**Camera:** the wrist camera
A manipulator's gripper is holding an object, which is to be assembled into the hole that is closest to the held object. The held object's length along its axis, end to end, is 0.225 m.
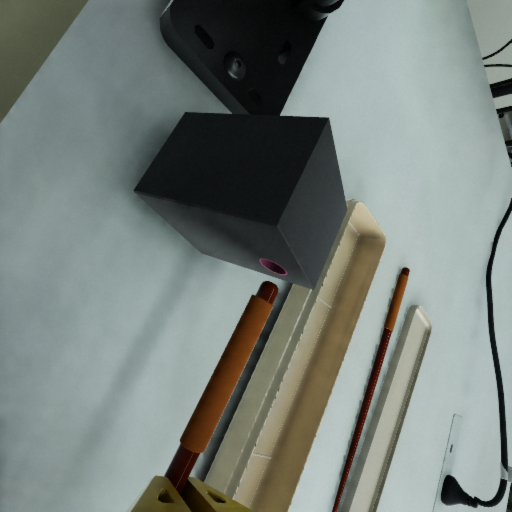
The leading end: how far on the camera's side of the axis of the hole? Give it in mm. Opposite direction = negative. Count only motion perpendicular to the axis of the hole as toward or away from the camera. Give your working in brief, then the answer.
Leading end at (272, 283), hole at (273, 267)
Gap along the axis ≈ 6.7 mm
Pushed straight in, it lands at (279, 267)
Its miss has a component of 2.0 px closer to the camera
Scale that way ≈ 0.72 px/mm
Offset = 2.0 / 0.72 = 2.8 mm
So: 2.8
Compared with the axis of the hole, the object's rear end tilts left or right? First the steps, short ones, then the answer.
Leading end at (272, 283)
50 mm back along its center line: (206, 414)
If it were straight, that would be at (210, 417)
The difference has a component of 4.2 px left
At about 3.03 px/mm, that's 4.2 / 3.03 = 1.4 mm
Its rear end leans asin(1.4 / 50) = 2° that way, so its leading end points right
So: left
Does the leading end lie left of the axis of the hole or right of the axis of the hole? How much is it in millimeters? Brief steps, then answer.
Leading end at (272, 283), hole at (273, 267)
Gap along the axis ≈ 6.7 mm
Pushed straight in, it lands at (279, 267)
Its miss has a component of 5.6 px right
Scale that way ≈ 2.6 px/mm
Offset = 5.6 / 2.6 = 2.2 mm
So: right, 2.2 mm
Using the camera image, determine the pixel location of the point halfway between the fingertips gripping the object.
(158, 492)
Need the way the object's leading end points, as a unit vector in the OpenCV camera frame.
[0.45, -0.85, 0.27]
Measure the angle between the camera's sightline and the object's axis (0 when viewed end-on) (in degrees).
77°
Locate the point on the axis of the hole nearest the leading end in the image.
(266, 282)
